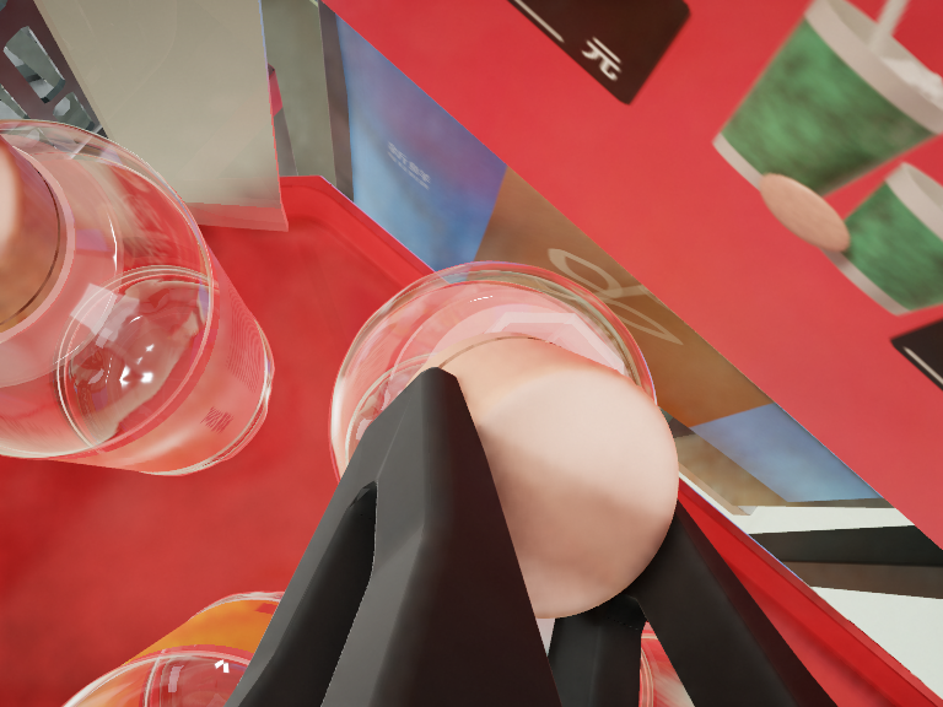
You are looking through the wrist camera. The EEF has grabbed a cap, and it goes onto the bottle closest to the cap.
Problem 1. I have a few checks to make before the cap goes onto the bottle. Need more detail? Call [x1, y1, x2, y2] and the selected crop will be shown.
[330, 217, 820, 707]
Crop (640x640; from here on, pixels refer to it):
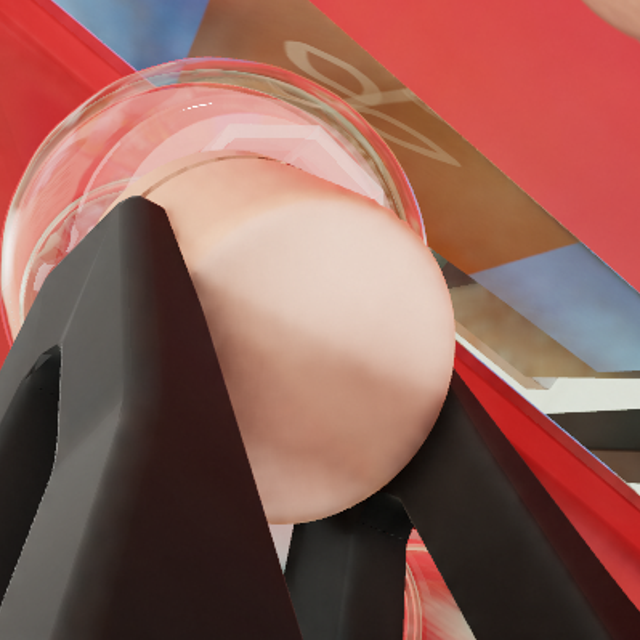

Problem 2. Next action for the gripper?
Tilt the cap's tail end 15.9 degrees to the left and 16.7 degrees toward the top of the picture, pivoting on its leading end. Shift the cap 6.8 mm to the right and 7.4 mm toward the top of the picture. Then guide it straight on.

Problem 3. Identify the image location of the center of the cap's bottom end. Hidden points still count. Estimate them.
[217, 303]

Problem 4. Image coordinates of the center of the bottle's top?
[274, 233]

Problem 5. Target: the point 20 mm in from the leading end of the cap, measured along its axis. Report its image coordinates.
[309, 363]

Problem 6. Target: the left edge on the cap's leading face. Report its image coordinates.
[68, 314]

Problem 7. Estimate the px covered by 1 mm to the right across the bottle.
9.7

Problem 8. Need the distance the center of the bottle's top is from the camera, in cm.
14.8 cm

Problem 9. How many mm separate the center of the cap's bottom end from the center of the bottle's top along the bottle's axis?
Can't tell exactly when looking along the axis: probably 0 to 14 mm. A look from the side would settle it.

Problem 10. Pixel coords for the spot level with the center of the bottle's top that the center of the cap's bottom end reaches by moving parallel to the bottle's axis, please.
[208, 307]
